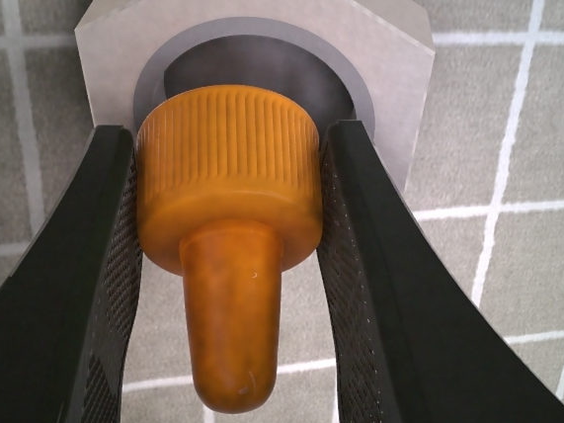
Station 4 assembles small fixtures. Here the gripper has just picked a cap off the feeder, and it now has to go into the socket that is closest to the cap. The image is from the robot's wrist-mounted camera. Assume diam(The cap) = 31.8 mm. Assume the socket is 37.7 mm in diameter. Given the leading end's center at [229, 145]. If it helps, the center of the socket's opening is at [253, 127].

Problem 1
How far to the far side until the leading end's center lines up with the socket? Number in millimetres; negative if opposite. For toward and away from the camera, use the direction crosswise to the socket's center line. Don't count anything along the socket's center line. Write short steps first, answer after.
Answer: Leading end at [229, 145], socket at [253, 127]
Gap along the axis ≈ 5.6 mm
Pushed straight in, it lands at [232, 126]
Its miss has a component of 3.5 px to the far side
Scale that way ≈ 4.35 px/mm
Offset = 3.5 / 4.35 = 0.8 mm
So: -0.8
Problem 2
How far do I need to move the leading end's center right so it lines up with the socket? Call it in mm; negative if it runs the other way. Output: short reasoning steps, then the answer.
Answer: Leading end at [229, 145], socket at [253, 127]
Gap along the axis ≈ 5.6 mm
Pushed straight in, it lands at [232, 126]
Its miss has a component of 20.3 px left
Scale that way ≈ 5.48 px/mm
Offset = 20.3 / 5.48 = 3.7 mm
So: 3.7
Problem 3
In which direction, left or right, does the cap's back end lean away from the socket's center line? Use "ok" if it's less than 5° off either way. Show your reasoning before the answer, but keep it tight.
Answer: Leading end at [229, 145]
30 mm back along its center line: [234, 301]
If it were straight, that would be at [201, 276]
The difference has a component of 37.1 px right
At about 6.86 px/mm, that's 37.1 / 6.86 = 5.4 mm
Its back end leans asin(5.4 / 30) = 10° that way, so its leading end points left
So: Right
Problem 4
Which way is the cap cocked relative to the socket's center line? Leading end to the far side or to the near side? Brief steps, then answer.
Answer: Leading end at [229, 145]
30 mm back along its center line: [234, 301]
If it were straight, that would be at [201, 276]
The difference has a component of 25.3 px to the far side
At about 4.31 px/mm, that's 25.3 / 4.31 = 5.9 mm
Its back end leans asin(5.9 / 30) = 11° that way, so its leading end points to the near side
So: Near side
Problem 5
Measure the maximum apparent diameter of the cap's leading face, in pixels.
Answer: 182
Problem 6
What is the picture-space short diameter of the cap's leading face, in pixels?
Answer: 114
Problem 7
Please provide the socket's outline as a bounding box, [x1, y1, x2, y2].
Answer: [151, 34, 356, 202]
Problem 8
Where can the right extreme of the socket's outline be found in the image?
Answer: [353, 147]
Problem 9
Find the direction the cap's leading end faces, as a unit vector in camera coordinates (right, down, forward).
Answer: [-0.08, -0.81, 0.58]
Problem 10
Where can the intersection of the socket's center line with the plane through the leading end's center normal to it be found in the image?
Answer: [250, 146]
